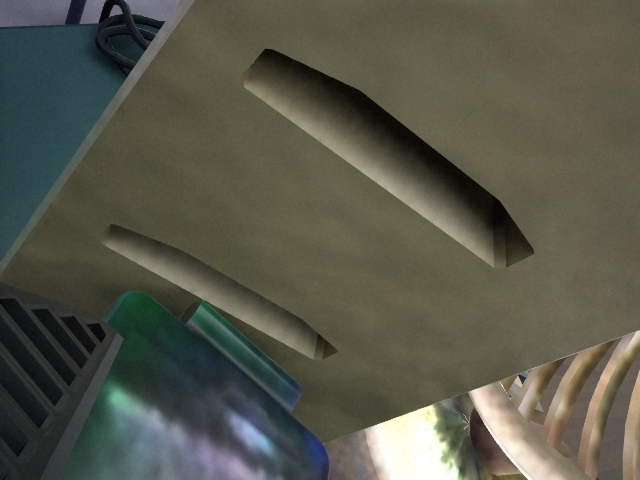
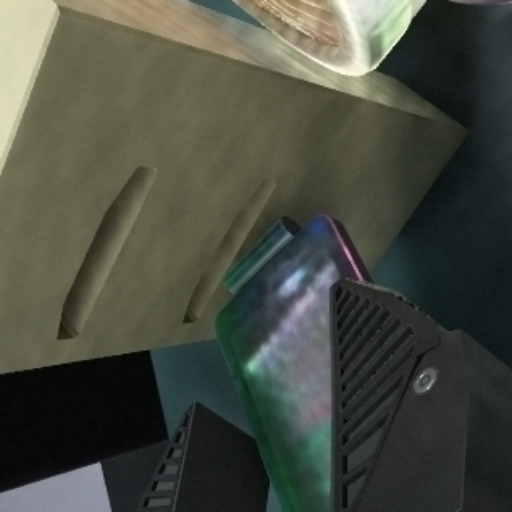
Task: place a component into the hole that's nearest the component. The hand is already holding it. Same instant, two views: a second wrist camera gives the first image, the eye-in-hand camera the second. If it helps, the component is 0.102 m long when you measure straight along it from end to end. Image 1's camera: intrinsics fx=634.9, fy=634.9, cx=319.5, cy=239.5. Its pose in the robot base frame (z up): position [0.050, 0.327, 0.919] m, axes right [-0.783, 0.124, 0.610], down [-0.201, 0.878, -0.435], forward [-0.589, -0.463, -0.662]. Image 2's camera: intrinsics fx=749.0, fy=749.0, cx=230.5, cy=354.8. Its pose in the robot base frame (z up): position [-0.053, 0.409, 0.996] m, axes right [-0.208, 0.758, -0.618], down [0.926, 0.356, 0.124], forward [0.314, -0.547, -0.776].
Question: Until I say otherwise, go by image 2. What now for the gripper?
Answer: Tilt the component's back end 19° toward the top of the picture and 12° away from the viewer, pivoting on its leading end. Shift the component 8.5 mm toward the bottom of the picture. Then guide it straight in.
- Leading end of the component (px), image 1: (242, 346)
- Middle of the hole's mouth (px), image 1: (229, 296)
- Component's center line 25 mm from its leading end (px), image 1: (207, 442)
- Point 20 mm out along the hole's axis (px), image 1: (200, 391)
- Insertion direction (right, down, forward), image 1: [0.16, -0.75, 0.64]
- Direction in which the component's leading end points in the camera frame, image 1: [0.12, -0.46, 0.88]
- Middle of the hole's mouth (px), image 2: (224, 255)
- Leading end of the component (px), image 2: (258, 247)
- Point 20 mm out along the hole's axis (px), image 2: (269, 299)
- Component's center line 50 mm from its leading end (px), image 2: (321, 390)
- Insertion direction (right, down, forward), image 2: [-0.64, -0.66, 0.40]
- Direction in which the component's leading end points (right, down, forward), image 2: [-0.30, -0.80, 0.52]
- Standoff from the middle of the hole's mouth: 6.0 mm
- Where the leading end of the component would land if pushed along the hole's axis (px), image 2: (245, 234)
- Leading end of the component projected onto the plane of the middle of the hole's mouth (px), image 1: (249, 321)
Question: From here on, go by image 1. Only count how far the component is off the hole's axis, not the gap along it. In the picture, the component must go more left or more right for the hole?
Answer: More left
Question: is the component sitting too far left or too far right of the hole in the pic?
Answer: too far right
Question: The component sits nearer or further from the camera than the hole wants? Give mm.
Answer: Further, 6.7 mm.
